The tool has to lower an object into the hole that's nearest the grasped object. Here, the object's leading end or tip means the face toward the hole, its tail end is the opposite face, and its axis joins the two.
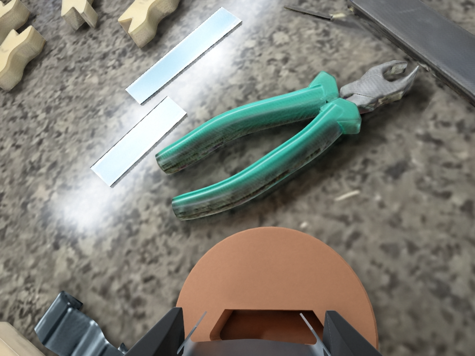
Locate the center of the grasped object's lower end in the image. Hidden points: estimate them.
(253, 328)
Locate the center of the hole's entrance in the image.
(267, 326)
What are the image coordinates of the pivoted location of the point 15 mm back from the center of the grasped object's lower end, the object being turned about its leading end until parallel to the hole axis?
(243, 329)
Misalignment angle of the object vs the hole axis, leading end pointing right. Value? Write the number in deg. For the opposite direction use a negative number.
-11
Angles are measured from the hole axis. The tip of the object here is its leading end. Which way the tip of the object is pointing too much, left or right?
It points too much to the left.
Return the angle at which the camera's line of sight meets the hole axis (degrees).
9
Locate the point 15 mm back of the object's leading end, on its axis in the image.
(253, 340)
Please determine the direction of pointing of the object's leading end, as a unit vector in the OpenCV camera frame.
[0.04, 0.20, 0.98]
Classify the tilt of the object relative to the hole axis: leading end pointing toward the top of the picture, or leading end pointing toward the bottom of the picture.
Up
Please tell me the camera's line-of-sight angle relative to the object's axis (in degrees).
13
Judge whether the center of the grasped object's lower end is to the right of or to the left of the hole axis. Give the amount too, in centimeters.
0.28 cm left
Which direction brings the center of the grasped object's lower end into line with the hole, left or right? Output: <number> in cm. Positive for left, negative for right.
-0.28
